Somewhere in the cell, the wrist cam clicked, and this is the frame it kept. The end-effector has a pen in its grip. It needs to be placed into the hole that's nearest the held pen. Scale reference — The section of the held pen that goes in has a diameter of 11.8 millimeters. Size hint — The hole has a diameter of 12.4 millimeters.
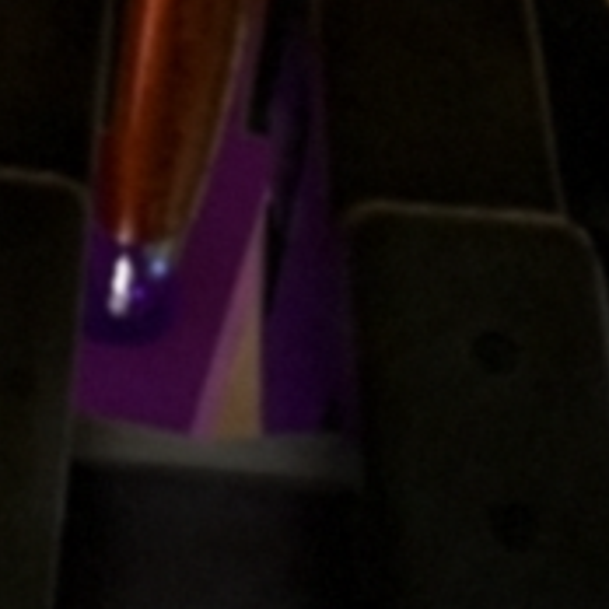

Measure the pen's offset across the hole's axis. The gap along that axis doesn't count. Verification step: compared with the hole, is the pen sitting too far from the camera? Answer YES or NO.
NO
